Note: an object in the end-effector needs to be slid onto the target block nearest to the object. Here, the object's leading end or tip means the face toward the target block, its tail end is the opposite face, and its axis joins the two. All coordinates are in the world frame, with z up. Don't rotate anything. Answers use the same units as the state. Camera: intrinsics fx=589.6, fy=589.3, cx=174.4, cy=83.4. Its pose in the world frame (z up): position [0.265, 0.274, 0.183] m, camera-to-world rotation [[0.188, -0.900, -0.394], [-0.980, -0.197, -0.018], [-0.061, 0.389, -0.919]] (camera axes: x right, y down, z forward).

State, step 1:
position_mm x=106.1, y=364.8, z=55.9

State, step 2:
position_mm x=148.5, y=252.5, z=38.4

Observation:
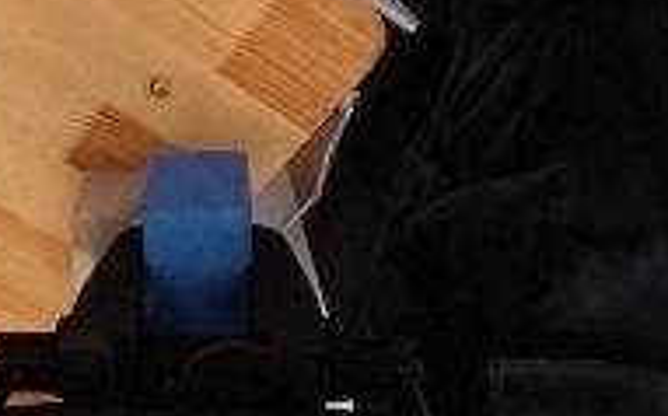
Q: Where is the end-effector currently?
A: x=148.5, y=252.5, z=38.4
